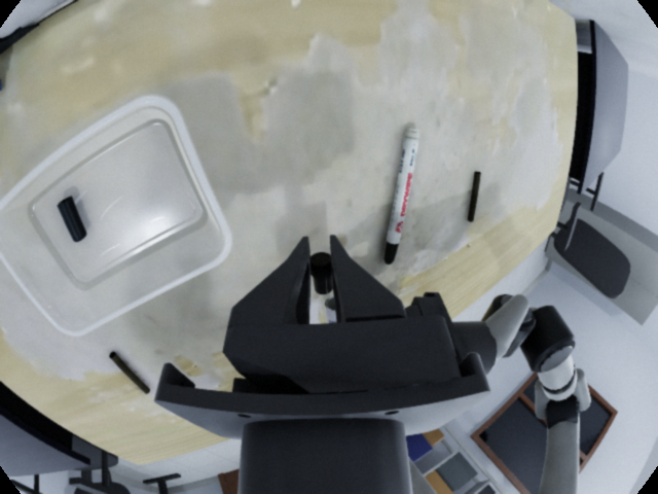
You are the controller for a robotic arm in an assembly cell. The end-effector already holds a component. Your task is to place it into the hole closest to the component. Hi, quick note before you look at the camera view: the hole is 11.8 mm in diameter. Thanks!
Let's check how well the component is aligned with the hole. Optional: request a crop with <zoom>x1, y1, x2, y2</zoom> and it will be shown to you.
<zoom>270, 210, 390, 330</zoom>
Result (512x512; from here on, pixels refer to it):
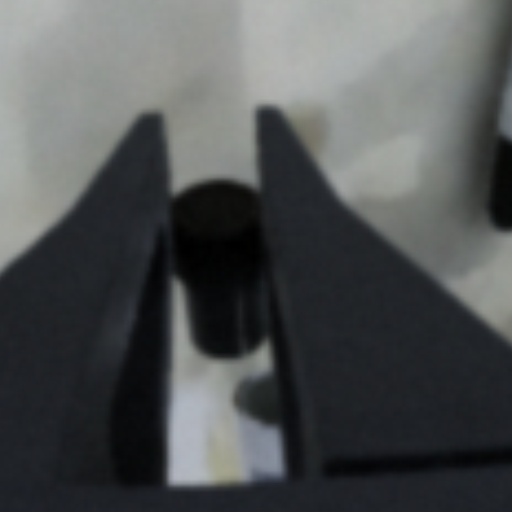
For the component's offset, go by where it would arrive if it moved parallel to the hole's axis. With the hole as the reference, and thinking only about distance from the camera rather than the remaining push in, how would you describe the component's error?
Closer to the camera than the target
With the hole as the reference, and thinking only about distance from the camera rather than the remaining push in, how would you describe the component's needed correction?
Further from the camera
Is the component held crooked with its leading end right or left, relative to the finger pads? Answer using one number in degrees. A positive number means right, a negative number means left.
1
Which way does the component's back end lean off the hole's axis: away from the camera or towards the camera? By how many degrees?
3 degrees towards
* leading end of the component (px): [229, 333]
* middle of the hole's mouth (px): [277, 397]
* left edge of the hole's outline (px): [239, 400]
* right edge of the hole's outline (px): [315, 393]
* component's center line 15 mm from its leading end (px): [221, 256]
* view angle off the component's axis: 45 degrees
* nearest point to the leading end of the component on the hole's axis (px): [270, 305]
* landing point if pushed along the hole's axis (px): [239, 425]
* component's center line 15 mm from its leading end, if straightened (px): [220, 252]
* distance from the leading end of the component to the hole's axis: 0.84 cm
